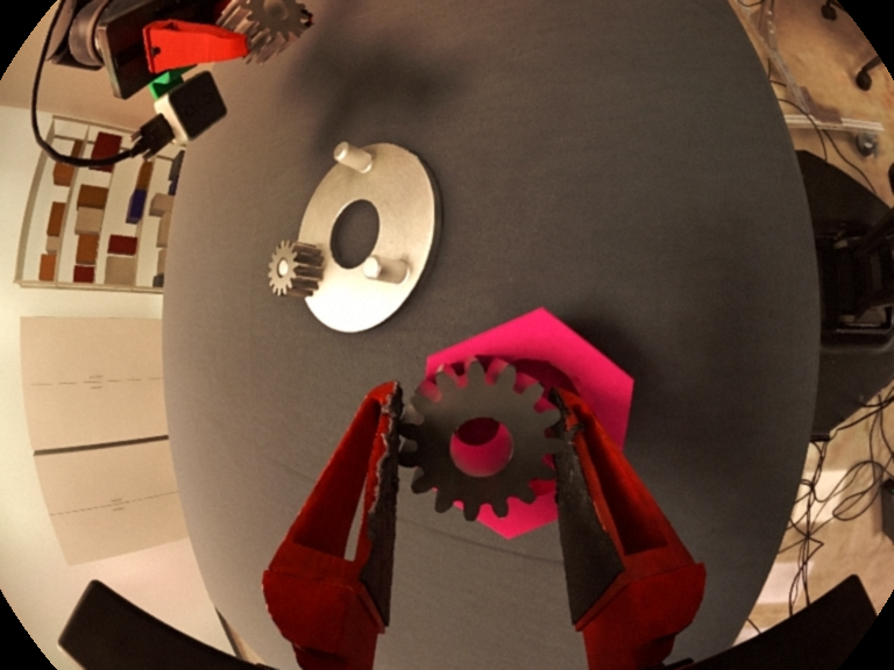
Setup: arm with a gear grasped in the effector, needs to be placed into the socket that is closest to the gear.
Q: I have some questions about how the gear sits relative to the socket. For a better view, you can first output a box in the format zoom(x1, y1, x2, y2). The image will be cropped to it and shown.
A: zoom(300, 200, 670, 570)
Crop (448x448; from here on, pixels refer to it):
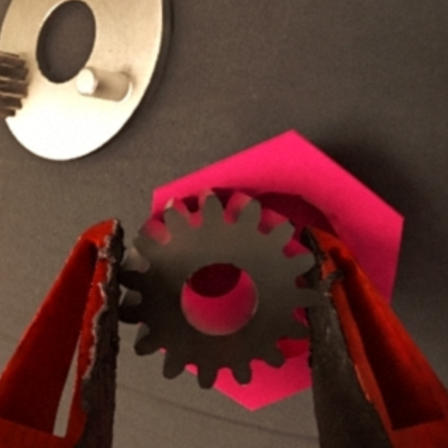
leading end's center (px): (212, 269)
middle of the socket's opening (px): (275, 280)
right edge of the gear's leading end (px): (292, 267)
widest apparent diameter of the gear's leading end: 161 px
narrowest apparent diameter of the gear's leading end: 155 px
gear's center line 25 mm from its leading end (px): (219, 299)
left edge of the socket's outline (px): (186, 280)
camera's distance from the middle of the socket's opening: 11.6 cm
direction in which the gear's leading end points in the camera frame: [0.02, 0.01, 1.00]
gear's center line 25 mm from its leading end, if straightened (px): (212, 294)
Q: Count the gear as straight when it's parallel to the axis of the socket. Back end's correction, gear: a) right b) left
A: b
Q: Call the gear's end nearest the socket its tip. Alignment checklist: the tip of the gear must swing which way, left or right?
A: right
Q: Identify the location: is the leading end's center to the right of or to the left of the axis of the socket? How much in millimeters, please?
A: left, 16.8 mm
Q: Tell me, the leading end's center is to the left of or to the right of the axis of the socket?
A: left
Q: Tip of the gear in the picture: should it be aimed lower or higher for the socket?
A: lower
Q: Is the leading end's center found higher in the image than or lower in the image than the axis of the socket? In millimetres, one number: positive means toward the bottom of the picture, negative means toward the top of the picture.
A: -3.4
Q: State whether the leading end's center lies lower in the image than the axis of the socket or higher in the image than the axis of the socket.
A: higher
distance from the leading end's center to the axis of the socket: 17.1 mm
